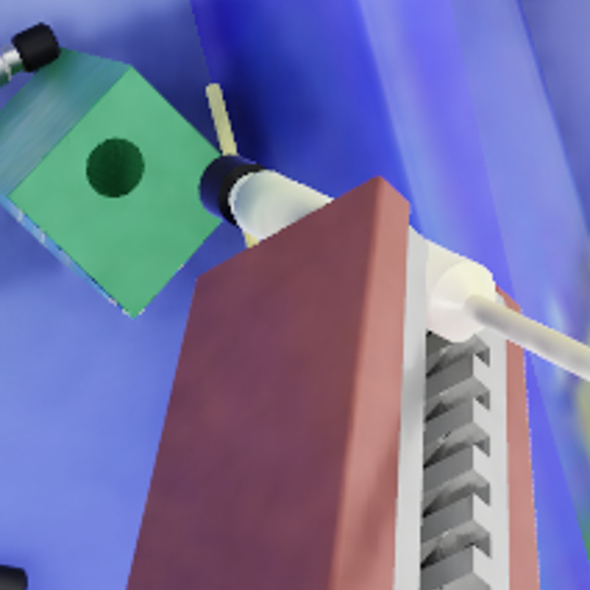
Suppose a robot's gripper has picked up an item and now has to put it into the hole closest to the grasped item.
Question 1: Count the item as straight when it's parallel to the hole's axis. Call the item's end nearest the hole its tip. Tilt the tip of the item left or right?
Right

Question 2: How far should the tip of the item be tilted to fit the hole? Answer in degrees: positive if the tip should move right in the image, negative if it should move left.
+10°

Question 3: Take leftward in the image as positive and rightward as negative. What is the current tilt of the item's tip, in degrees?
10°

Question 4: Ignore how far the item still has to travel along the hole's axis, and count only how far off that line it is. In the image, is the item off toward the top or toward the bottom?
Top

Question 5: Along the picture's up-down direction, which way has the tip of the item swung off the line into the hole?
Upward

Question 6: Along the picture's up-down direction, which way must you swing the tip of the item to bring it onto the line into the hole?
Downward

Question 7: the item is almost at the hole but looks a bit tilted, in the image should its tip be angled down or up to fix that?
its tip should be angled down.

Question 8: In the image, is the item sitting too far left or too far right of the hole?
Left
